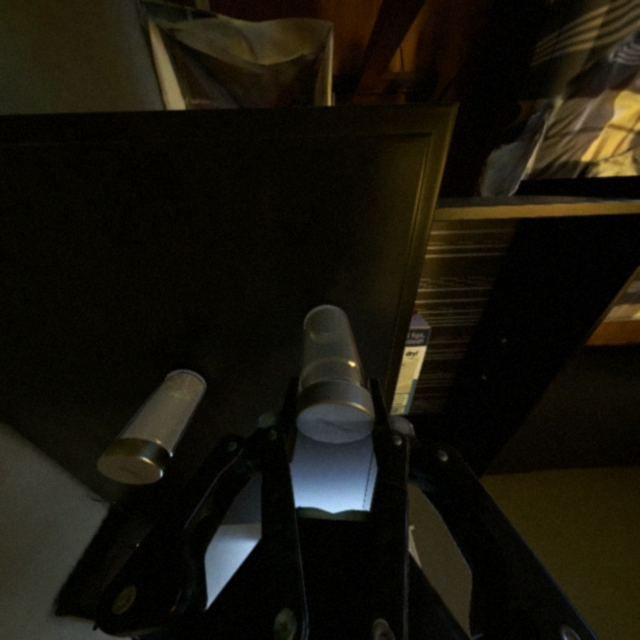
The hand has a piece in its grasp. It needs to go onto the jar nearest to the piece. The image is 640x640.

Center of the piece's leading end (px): (334, 402)
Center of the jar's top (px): (332, 383)
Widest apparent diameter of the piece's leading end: 74 px
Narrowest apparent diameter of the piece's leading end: 42 px
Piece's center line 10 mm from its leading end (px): (334, 418)
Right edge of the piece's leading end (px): (372, 402)
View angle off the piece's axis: 58.1°
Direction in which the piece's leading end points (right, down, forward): [0.05, -0.60, 0.79]
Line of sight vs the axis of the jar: 47.6°
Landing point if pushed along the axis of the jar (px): (332, 384)
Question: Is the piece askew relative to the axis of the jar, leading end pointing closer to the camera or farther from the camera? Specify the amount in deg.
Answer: 5.8° closer
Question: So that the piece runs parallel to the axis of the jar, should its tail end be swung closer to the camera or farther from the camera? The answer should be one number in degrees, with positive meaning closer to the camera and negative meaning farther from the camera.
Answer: 5.8
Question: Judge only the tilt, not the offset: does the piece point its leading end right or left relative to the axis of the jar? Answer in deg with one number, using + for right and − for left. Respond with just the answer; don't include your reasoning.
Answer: 5.7
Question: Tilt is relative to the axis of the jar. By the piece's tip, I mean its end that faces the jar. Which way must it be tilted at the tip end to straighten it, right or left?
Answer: left
